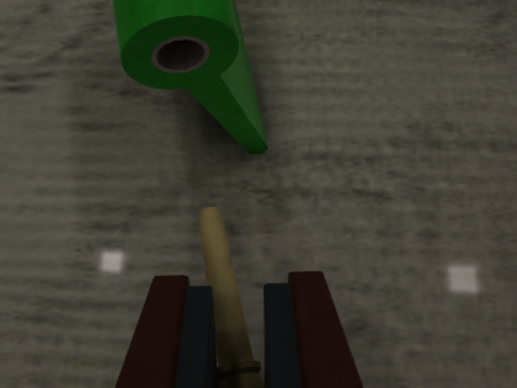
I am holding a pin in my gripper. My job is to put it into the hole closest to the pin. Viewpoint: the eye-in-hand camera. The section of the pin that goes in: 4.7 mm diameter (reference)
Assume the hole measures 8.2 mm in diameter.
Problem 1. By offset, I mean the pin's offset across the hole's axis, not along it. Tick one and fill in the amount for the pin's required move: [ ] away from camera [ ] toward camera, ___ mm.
Away from camera, 2.5 mm
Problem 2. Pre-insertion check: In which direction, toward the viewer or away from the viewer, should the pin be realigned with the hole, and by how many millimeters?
Away from the viewer, 2.5 mm
